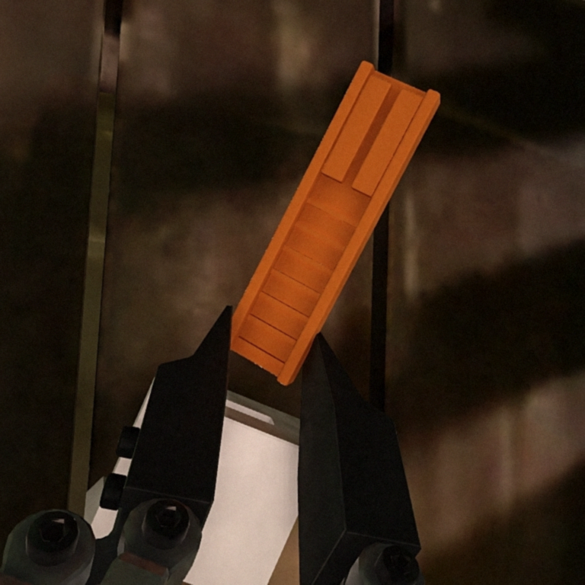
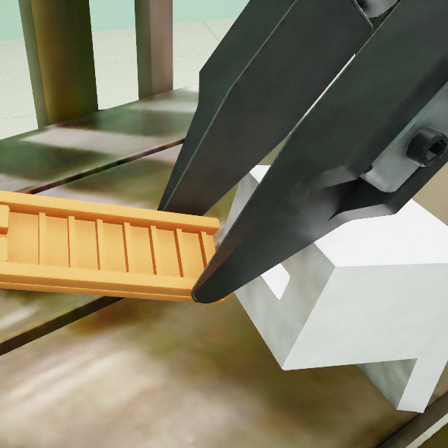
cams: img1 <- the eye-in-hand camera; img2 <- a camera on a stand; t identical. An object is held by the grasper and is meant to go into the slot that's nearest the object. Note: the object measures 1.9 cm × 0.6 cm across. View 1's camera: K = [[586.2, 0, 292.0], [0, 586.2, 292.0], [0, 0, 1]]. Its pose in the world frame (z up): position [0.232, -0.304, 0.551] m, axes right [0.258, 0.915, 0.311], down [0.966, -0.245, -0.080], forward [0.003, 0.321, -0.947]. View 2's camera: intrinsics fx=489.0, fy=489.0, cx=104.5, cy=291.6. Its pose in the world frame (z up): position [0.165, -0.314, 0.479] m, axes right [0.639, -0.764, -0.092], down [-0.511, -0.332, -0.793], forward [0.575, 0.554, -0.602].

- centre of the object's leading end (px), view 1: (254, 364)
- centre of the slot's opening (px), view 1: (234, 406)
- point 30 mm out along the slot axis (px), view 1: (287, 288)
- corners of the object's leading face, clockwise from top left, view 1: (216, 345), (225, 344), (292, 383), (286, 387)
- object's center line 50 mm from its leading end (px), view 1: (355, 170)
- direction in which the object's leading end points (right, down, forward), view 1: [-0.46, 0.88, 0.11]
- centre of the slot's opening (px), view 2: (264, 261)
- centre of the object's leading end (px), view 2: (220, 260)
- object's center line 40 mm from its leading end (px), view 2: (38, 242)
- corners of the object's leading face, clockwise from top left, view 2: (219, 217), (234, 293), (220, 305), (206, 232)
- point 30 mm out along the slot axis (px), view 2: (136, 264)
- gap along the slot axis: 10.7 mm
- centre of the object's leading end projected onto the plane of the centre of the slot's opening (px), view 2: (263, 259)
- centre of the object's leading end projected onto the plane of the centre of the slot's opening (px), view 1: (236, 406)
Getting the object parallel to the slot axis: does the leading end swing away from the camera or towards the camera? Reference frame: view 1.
towards
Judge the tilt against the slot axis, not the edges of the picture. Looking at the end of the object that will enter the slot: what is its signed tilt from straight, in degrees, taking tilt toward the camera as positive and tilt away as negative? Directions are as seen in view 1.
-6.1°
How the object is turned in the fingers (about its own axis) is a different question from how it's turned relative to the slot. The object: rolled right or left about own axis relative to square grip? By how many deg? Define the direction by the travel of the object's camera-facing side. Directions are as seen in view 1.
left, 24.7°
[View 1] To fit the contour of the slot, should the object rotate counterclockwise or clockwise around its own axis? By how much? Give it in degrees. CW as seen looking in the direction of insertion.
counterclockwise, 23.0°
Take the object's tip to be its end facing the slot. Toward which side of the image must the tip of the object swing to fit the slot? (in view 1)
Right
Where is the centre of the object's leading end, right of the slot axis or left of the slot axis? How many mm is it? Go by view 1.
right, 0.4 mm
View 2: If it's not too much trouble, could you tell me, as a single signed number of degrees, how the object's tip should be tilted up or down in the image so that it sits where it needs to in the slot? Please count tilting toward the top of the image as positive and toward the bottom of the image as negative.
+6.7°
